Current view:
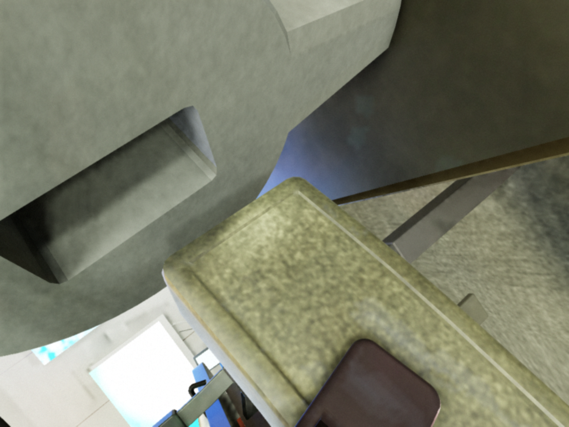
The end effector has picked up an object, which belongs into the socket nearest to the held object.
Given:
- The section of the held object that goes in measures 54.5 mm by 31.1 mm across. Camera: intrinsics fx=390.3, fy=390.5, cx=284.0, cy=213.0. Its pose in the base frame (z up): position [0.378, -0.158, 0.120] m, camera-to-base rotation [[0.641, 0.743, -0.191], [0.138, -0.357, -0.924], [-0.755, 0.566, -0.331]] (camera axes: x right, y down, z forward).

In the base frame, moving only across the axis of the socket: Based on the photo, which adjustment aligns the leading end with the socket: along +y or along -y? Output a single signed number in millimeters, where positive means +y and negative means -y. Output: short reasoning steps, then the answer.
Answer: Move right ≈ -18.0 mm, along [-0.03, 0.14, -0.99]
Move to the far side ≈ -28.0 mm, along [0.19, -0.97, -0.14]
y: -18.0 × 0.14 + -28.0 × -0.97 = 24.6 mm
Final answer: 24.6
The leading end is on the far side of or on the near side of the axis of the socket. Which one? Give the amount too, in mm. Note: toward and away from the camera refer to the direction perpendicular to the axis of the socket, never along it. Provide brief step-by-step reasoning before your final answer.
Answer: Leading end at (235, 237), socket at (122, 200)
Gap along the axis ≈ 17.1 mm
Pushed straight in, it lands at (205, 203)
Its miss has a component of 52.5 px to the far side
Scale that way ≈ 1.87 px/mm
Offset = 52.5 / 1.87 = 28.1 mm
Final answer: 28.1 mm to the far side
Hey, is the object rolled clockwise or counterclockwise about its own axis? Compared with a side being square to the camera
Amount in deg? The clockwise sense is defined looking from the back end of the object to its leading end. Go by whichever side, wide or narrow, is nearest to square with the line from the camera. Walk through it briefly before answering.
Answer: Across its leading end, its midline runs from (170, 281) to (291, 200)
Square to the camera, that would run from (178, 289) to (290, 187)
So it's rolled about 19° clockwise
Final answer: 19° clockwise
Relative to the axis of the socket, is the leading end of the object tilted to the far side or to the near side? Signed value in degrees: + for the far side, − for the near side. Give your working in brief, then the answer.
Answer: Leading end at (235, 237)
30 mm back along its center line: (297, 304)
If it were straight, that would be at (297, 306)
The difference has a component of 1.4 px to the near side
At about 0.7 px/mm, that's 1.4 / 0.7 = 2.0 mm
Its back end leans asin(2.0 / 30) = 4° that way, so its leading end points to the far side
Final answer: 4
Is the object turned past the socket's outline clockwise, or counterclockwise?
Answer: clockwise
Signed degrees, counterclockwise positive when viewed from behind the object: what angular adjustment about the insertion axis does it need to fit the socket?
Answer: +8
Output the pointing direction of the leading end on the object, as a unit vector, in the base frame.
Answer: [-0.97, -0.26, 0.00]
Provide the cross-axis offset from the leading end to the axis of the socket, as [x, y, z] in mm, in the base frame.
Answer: [-4.9, 24.7, 21.9]
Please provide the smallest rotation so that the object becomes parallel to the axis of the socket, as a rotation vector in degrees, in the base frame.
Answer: [0, 0, -4]
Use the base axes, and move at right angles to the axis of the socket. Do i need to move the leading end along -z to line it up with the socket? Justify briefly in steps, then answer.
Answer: Move right ≈ -18.0 mm, along [-0.03, 0.14, -0.99]
Move to the far side ≈ -28.0 mm, along [0.19, -0.97, -0.14]
z: -18.0 × -0.99 + -28.0 × -0.14 = 21.7 mm
Final answer: no
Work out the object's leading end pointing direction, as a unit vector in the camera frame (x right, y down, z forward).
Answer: [-0.65, -0.62, 0.43]
